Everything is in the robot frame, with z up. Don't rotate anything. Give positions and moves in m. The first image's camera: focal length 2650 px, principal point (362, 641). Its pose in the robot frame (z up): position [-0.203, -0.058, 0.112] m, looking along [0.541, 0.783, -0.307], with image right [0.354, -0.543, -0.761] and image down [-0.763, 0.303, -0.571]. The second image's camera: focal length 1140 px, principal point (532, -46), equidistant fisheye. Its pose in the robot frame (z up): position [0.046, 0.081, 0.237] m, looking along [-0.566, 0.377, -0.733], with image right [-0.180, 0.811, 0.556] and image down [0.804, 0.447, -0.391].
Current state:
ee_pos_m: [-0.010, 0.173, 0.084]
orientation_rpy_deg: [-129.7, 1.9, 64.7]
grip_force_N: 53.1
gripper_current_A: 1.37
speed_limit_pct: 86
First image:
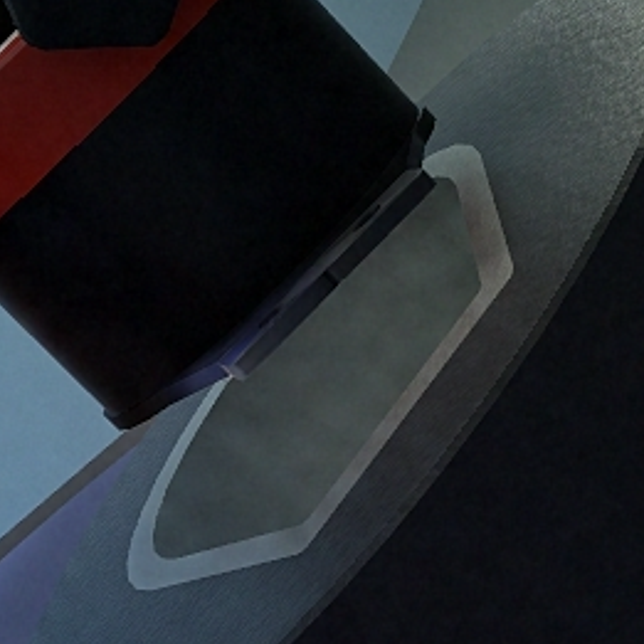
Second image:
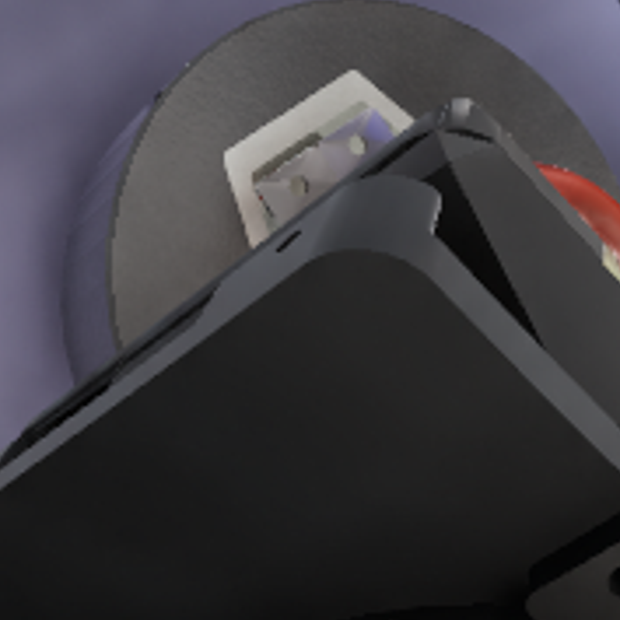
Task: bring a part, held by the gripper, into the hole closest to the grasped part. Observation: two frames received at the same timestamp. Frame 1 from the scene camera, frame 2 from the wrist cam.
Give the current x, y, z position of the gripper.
[-0.010, 0.173, 0.084]
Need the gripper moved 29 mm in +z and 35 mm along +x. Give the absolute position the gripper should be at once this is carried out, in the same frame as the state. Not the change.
[0.025, 0.173, 0.113]
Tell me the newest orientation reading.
[-129.7, 1.9, 64.7]
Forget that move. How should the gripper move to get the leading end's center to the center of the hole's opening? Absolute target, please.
[-0.015, 0.177, 0.074]
